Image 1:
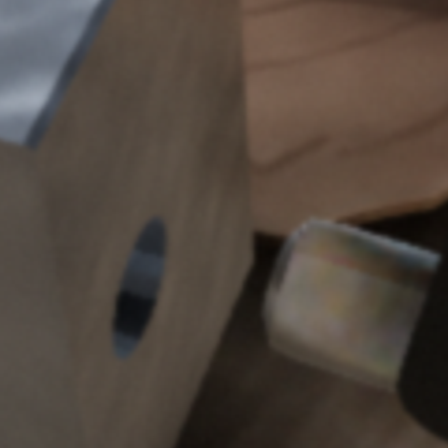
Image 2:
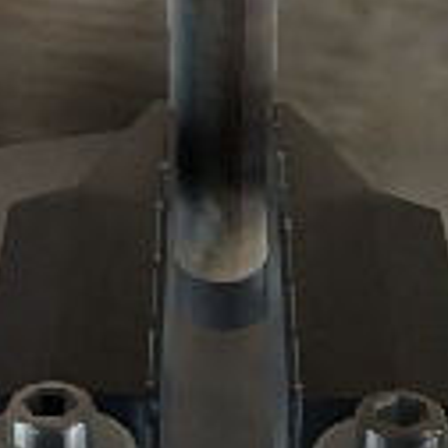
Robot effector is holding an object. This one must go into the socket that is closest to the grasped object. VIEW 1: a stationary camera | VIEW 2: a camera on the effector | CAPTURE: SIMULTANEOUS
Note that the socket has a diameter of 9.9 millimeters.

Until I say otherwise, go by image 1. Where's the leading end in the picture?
[277, 277]
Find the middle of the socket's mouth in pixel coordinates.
[140, 288]
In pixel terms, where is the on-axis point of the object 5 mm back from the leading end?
[351, 302]
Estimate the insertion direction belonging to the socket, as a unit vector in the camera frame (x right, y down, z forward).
[-0.92, -0.23, 0.33]
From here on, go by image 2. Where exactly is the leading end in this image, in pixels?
[220, 256]
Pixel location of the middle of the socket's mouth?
[224, 291]
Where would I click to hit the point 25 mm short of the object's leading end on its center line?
[223, 49]
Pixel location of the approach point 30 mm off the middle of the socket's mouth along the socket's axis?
[228, 71]
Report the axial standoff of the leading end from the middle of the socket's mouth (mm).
9.3 mm
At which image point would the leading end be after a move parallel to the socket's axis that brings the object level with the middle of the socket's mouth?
[219, 320]
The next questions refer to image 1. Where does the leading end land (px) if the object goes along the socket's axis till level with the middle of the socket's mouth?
[143, 242]
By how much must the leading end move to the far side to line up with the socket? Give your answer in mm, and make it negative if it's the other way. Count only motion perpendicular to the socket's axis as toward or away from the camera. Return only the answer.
+2.1
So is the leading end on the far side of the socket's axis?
No
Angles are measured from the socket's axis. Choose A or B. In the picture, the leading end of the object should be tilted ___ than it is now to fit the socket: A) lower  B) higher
A
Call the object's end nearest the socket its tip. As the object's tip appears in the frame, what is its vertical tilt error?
Tip tilted up
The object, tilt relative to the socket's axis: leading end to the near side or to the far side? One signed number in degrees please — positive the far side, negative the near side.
-3
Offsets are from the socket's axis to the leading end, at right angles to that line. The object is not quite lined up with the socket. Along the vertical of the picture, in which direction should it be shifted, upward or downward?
Downward
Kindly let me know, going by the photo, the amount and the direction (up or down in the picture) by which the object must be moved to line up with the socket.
Down, 3.0 mm
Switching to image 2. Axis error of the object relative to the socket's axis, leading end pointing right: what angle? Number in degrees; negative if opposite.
0
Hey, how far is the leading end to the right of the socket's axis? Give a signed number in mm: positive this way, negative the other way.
-0.5
